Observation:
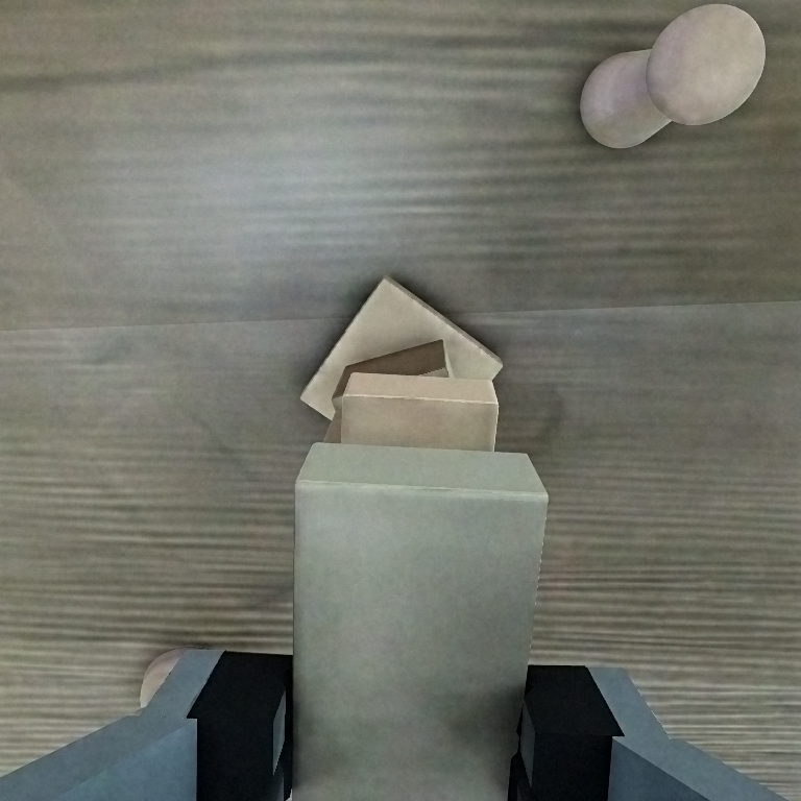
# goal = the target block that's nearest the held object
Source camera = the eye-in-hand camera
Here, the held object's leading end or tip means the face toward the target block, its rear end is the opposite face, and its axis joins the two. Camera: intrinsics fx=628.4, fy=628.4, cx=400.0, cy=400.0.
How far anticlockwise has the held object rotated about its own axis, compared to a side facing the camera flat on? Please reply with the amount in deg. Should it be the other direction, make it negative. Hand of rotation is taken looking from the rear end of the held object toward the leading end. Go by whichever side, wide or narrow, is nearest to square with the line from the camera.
-3
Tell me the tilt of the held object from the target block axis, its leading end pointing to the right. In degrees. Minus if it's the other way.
-1
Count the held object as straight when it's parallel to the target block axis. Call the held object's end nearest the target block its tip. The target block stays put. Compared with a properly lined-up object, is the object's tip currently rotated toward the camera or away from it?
The tip is rotated 4° away from the camera.
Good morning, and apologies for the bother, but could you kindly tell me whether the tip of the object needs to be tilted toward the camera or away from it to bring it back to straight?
Toward
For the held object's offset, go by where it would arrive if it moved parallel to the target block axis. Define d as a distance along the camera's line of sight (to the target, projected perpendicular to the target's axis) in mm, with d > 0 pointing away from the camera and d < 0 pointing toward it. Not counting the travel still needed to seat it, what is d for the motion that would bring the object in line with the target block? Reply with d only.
4.0
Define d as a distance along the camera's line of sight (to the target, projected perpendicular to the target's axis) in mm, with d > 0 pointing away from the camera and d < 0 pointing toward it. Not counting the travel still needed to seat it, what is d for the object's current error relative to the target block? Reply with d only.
-4.0
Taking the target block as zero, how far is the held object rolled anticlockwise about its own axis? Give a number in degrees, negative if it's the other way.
0
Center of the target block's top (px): (410, 547)
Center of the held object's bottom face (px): (407, 642)
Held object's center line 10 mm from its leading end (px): (407, 690)
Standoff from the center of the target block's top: 31.7 mm
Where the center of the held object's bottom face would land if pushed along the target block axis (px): (411, 529)
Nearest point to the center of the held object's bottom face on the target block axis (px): (406, 664)
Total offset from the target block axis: 4.0 mm
